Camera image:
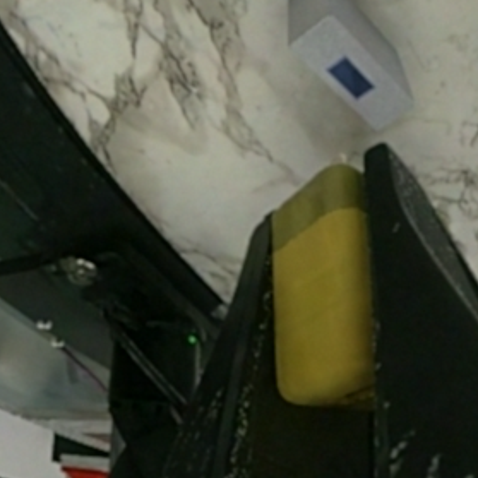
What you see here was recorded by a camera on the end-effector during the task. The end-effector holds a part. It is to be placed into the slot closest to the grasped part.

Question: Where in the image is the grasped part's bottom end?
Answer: (355, 166)

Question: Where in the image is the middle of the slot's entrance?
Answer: (351, 78)

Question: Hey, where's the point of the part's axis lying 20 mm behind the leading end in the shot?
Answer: (365, 227)

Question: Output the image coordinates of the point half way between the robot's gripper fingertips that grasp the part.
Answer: (351, 223)

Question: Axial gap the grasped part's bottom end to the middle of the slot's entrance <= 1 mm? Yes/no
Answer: No

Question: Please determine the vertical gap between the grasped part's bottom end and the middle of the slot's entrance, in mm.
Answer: 35.6 mm

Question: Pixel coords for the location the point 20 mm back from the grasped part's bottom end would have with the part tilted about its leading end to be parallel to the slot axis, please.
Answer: (364, 226)

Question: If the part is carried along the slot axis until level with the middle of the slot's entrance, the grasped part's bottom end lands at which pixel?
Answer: (342, 88)

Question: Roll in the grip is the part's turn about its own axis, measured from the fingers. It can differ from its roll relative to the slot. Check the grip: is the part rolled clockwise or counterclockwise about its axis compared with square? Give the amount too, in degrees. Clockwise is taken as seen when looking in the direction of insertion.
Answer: Counterclockwise, 8.7 degrees

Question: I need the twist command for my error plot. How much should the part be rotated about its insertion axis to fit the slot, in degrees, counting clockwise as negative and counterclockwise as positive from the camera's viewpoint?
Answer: -9.9°

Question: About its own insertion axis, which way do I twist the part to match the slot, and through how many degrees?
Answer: Clockwise, through 9.9 degrees.

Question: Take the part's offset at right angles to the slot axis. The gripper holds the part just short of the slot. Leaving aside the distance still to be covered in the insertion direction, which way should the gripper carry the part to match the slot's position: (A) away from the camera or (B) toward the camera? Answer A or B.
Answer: B

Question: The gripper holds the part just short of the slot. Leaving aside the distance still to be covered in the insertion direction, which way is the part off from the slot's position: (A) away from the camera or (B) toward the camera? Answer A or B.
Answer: A

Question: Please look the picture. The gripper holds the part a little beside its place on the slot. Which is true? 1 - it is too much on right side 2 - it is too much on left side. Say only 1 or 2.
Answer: 2

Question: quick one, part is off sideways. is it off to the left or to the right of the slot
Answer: to the left

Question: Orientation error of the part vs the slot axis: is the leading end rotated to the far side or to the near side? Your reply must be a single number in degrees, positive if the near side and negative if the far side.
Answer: 1.5

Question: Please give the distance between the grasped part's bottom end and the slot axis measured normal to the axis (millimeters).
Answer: 4.7 mm
